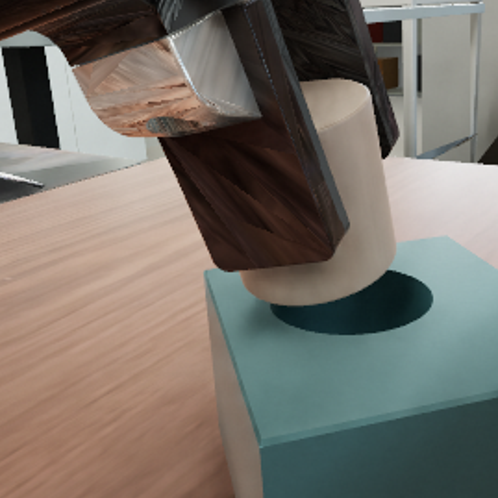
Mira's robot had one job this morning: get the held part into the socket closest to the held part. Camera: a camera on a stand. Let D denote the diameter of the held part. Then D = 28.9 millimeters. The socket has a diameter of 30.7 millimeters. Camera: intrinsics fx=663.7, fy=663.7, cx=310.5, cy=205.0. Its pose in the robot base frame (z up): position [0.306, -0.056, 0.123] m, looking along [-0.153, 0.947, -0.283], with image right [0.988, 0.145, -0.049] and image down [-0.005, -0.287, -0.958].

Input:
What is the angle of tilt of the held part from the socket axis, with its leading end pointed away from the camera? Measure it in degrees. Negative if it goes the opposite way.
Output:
+11

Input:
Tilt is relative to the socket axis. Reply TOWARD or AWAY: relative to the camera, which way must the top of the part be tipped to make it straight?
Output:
AWAY

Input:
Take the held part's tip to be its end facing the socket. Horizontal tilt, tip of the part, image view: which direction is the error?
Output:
Right

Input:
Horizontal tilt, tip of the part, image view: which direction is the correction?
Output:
Left

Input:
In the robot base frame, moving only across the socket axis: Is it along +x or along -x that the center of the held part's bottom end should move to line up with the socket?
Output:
+x

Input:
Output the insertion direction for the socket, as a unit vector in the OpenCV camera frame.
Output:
[0.05, 0.96, 0.28]

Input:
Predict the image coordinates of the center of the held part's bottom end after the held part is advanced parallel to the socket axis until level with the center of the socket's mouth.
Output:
(320, 301)

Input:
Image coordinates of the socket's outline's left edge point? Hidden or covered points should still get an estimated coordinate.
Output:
(269, 300)

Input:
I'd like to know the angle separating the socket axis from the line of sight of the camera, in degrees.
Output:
66 degrees

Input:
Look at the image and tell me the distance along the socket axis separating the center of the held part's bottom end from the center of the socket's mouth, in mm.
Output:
8 mm

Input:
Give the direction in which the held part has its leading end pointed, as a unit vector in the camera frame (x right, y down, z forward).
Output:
[0.21, 0.87, 0.45]

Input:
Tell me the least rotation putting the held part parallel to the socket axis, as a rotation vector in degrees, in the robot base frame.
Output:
[-12, 8, 0]

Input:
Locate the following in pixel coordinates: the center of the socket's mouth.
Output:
(350, 296)

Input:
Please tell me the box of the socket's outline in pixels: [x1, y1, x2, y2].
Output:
[269, 266, 432, 334]

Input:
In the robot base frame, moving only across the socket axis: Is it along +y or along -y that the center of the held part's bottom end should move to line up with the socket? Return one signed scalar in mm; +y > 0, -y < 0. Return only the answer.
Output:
+2

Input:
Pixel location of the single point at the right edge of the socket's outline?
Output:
(432, 293)

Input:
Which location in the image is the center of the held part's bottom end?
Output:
(318, 259)

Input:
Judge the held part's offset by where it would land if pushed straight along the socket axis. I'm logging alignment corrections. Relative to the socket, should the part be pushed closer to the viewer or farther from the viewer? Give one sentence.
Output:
It should be pushed farther from the viewer.

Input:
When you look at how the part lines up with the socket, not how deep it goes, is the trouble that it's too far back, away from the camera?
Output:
No

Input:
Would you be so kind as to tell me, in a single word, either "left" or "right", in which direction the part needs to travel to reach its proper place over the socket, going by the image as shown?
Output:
right

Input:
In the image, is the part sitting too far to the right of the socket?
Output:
No

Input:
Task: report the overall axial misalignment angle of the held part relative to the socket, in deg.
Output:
14 degrees

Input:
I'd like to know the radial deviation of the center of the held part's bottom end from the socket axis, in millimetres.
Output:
6 mm
